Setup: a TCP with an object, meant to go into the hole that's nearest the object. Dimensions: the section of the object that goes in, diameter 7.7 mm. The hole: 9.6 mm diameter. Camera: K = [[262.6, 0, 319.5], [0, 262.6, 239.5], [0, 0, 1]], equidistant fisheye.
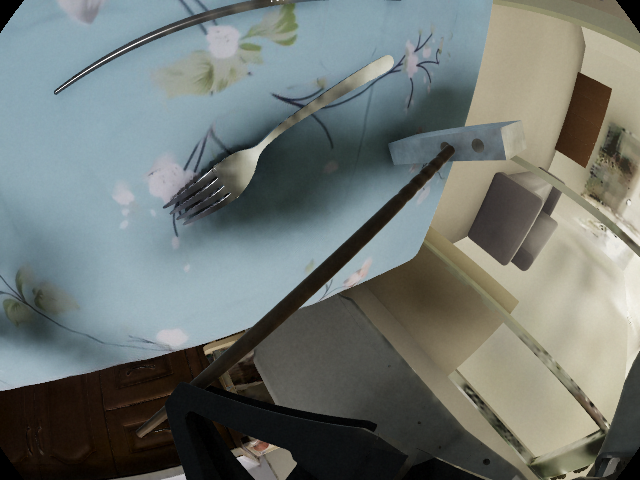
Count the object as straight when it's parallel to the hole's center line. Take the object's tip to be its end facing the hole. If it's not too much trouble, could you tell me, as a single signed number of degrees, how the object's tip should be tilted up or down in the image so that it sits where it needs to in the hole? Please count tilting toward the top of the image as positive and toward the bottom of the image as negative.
-13°
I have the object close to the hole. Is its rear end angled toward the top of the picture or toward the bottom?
Bottom
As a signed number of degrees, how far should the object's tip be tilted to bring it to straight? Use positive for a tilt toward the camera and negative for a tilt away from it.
+5°
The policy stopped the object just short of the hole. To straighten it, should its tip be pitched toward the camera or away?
Its tip should be pitched toward the camera.
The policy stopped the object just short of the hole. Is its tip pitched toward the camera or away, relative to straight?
Its tip is pitched away from the camera.
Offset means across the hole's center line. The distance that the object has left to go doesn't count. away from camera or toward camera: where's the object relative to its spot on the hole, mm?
toward camera, 6.6 mm
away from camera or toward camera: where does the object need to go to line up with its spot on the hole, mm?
away from camera, 6.6 mm
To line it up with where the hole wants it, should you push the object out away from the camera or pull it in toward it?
Push out
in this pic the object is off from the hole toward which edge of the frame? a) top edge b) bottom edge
b
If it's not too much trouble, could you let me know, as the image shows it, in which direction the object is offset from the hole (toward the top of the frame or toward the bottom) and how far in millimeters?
Toward the bottom of the frame, 2.0 mm
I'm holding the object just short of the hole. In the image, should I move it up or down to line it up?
up
